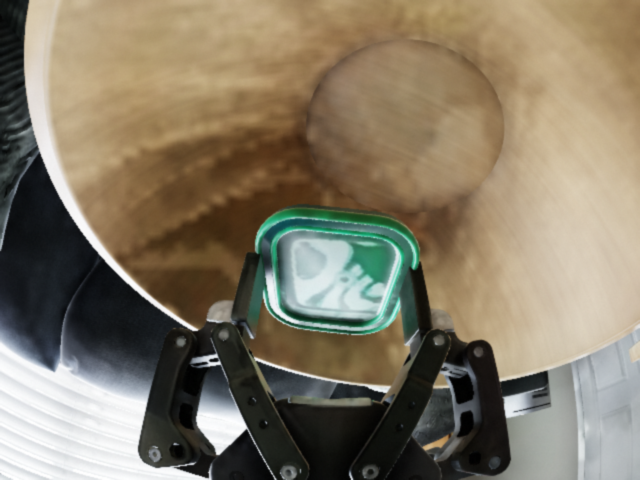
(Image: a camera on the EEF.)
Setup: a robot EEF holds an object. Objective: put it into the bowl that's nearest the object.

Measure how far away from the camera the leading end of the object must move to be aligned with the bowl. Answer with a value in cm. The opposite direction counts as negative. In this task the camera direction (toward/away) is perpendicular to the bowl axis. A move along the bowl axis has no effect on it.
-2.45

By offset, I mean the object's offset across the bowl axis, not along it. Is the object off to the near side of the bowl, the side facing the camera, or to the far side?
far

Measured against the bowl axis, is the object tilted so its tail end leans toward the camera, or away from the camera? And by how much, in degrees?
toward, 11°

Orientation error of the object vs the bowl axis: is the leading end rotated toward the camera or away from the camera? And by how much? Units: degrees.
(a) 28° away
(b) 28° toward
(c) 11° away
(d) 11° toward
c
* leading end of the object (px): [334, 275]
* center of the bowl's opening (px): [406, 225]
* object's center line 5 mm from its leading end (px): [333, 282]
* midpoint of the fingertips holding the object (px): [333, 254]
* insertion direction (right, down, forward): [0.11, -0.79, 0.61]
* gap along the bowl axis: 1.36 cm
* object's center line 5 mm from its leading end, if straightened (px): [333, 283]
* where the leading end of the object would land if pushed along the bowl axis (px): [336, 254]
